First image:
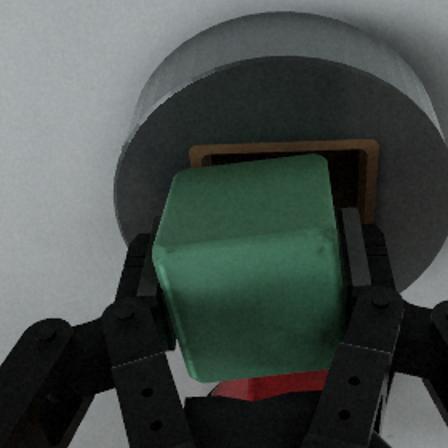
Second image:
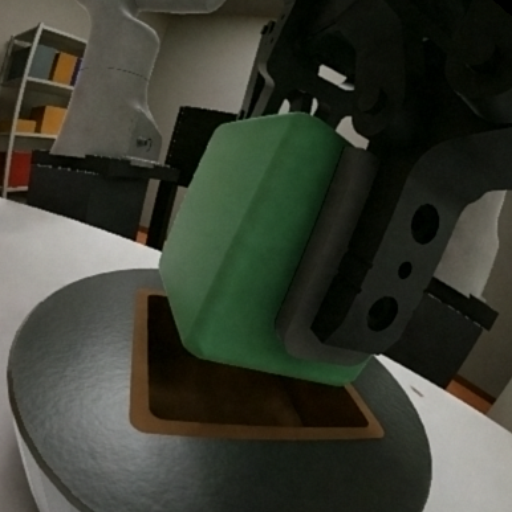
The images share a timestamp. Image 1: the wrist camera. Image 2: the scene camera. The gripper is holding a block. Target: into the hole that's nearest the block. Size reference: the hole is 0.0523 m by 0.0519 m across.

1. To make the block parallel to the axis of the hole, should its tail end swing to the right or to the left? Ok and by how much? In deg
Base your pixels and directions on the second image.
Left, 7 degrees
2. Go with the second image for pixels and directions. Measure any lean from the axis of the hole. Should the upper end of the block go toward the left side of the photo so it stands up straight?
Yes
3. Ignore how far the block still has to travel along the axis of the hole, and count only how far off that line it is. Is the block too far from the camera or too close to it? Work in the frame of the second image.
Too far from the camera, by 8.1 mm.
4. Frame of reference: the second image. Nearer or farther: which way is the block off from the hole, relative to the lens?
Farther
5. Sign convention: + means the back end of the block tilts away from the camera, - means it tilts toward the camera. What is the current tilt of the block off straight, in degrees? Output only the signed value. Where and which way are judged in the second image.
+4
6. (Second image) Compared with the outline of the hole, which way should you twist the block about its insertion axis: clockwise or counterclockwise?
Twist it clockwise.
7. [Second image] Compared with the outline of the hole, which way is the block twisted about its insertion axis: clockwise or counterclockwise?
It's twisted counterclockwise.
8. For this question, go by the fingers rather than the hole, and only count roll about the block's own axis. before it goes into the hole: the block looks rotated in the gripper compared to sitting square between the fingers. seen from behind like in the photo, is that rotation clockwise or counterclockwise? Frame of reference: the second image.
counterclockwise
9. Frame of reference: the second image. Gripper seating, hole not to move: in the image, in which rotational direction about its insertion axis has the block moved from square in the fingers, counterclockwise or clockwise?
Counterclockwise
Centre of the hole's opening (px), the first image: (287, 217)
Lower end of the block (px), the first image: (261, 224)
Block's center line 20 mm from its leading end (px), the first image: (260, 258)
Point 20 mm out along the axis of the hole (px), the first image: (289, 257)
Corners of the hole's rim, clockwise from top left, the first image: (200, 154), (367, 148), (361, 271), (219, 277)
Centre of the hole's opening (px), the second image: (248, 352)
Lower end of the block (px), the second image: (246, 323)
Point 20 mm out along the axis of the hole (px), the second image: (276, 281)
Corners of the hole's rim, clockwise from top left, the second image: (147, 293), (295, 320), (372, 427), (149, 418)
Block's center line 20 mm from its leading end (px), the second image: (280, 259)
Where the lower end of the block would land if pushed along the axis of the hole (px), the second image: (242, 334)
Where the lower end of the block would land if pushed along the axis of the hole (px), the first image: (261, 217)
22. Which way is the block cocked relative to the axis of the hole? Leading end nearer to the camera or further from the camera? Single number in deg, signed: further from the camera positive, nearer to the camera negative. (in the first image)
8
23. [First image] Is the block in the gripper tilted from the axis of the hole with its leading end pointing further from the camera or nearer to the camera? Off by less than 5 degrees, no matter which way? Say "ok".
Further
